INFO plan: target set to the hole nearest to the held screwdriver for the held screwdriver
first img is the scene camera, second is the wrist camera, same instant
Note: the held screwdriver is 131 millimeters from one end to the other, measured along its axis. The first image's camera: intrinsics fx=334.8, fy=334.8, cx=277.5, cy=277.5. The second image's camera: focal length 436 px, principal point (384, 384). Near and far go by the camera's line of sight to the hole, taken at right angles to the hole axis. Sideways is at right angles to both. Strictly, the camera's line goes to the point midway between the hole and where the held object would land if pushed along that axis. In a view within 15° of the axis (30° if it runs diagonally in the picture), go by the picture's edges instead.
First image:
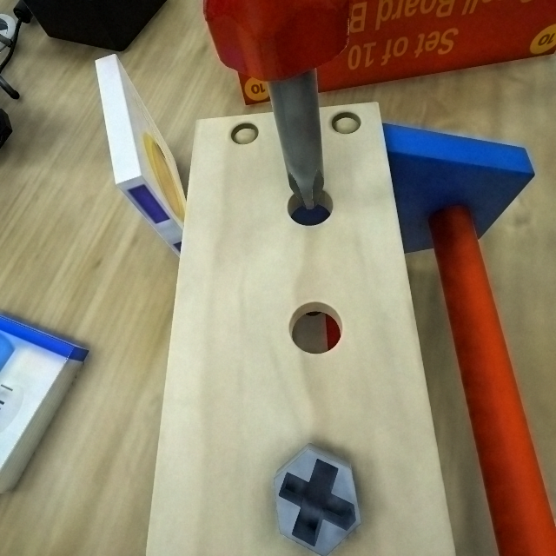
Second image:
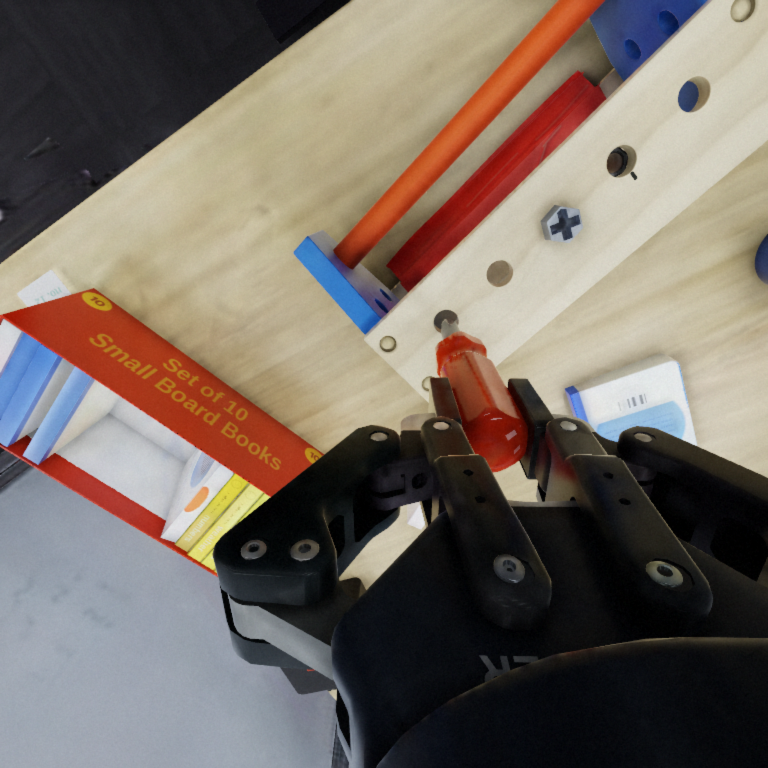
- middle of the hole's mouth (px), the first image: (310, 205)
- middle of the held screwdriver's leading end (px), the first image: (310, 204)
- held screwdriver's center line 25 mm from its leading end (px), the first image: (301, 147)
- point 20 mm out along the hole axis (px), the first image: (307, 163)
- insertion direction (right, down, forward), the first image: [0.12, 0.38, 0.92]
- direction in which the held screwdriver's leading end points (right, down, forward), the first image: [0.17, 0.39, 0.91]
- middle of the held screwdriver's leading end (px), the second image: (446, 322)
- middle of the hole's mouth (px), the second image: (446, 322)
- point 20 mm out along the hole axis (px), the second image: (449, 331)
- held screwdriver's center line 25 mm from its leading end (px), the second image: (451, 336)
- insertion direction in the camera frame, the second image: [0.05, -0.39, 0.92]
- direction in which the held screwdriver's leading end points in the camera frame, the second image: [0.01, -0.44, 0.90]
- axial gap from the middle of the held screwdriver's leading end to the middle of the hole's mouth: 1.1 mm
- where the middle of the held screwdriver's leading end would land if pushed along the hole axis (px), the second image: (446, 321)
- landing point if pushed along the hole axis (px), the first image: (310, 206)
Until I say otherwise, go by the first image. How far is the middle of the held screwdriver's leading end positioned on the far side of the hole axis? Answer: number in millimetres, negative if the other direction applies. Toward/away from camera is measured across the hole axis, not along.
-0.3
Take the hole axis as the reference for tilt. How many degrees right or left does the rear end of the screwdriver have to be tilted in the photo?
3° right.
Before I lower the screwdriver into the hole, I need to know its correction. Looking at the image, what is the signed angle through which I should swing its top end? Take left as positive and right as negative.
-3°
